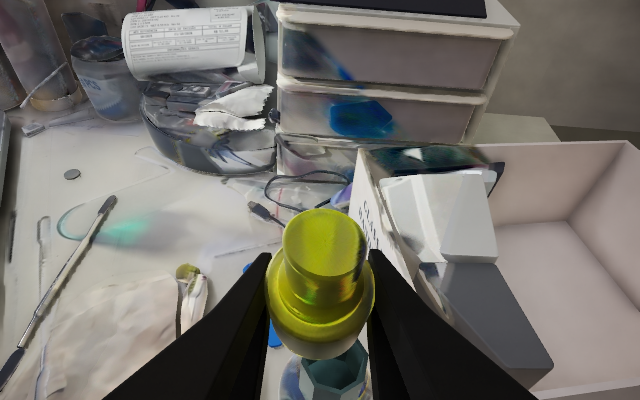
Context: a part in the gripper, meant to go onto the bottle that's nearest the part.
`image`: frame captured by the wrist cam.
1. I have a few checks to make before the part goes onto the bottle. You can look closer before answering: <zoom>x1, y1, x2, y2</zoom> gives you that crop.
<zoom>140, 40, 500, 400</zoom>
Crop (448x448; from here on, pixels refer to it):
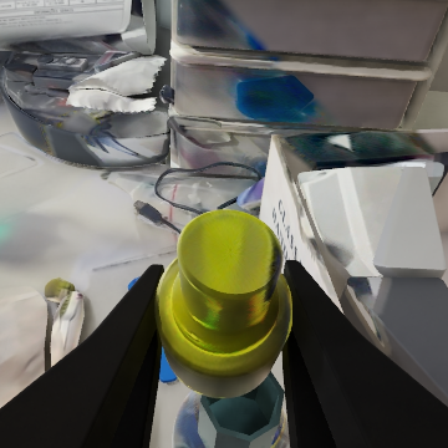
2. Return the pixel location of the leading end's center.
(220, 336)
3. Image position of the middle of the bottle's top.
(243, 396)
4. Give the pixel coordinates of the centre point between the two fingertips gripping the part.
(223, 281)
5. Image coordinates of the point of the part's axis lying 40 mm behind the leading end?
(227, 272)
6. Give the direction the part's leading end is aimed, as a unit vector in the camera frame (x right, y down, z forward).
[-0.04, 0.52, 0.86]
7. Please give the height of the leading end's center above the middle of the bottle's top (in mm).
25.9 mm
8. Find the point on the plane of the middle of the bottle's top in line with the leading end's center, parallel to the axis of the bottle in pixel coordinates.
(214, 383)
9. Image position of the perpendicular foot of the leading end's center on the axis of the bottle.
(253, 350)
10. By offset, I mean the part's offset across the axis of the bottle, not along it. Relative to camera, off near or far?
Far
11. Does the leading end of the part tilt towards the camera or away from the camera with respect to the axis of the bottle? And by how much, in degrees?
Away, 15 degrees
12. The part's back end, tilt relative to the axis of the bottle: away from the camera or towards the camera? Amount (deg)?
Towards, 15 degrees
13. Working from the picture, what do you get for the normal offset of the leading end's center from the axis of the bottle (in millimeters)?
8.8 mm
